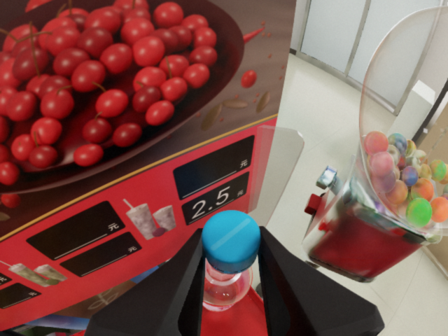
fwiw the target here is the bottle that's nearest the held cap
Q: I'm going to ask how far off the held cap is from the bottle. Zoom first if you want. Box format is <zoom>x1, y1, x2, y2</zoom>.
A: <zoom>180, 200, 290, 310</zoom>
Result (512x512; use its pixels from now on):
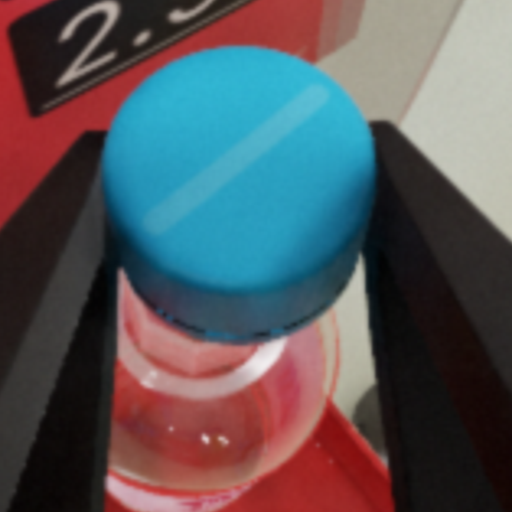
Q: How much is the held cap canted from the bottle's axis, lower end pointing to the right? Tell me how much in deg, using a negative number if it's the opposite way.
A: +5
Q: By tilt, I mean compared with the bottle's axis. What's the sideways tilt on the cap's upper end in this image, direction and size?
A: Left, 5°
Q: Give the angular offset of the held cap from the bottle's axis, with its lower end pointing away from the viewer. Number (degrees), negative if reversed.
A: -1
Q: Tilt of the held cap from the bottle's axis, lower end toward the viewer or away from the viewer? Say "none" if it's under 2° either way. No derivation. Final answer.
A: none
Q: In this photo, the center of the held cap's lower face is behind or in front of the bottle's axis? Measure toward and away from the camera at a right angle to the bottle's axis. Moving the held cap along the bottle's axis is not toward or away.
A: In front
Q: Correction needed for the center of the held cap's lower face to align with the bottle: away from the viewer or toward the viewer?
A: Away
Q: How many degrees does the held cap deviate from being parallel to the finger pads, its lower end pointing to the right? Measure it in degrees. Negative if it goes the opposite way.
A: 0
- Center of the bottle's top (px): (203, 276)
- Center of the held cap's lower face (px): (239, 228)
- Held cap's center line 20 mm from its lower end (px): (239, 159)
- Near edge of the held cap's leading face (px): (214, 343)
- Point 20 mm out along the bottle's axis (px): (211, 235)
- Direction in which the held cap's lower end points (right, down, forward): [0.03, 0.68, 0.74]
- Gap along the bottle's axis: 31.9 mm
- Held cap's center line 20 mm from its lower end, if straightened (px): (254, 165)
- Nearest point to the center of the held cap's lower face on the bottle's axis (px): (216, 204)
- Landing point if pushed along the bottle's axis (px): (221, 295)
